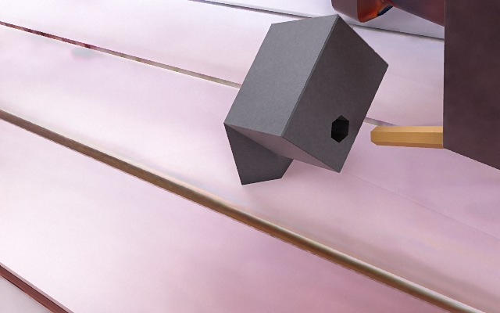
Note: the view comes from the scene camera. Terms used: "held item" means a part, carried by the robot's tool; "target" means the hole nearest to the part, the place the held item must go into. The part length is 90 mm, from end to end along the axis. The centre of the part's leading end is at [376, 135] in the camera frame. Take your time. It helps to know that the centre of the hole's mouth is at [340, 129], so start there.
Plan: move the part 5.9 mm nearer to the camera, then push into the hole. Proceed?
Not yet. Tilt the part's tail end 6.5° toward the bottom of the picture and 5.6° further from the camera, pivoting on its leading end. Then make that move, and slide it straight in.
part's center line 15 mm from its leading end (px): [413, 136]
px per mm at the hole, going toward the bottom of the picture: 2.8
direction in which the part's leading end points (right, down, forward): [-0.47, -0.06, 0.88]
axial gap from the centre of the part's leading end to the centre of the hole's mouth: 11.4 mm
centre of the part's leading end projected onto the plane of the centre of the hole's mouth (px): [351, 131]
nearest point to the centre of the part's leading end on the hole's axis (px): [365, 133]
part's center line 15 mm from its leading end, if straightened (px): [415, 142]
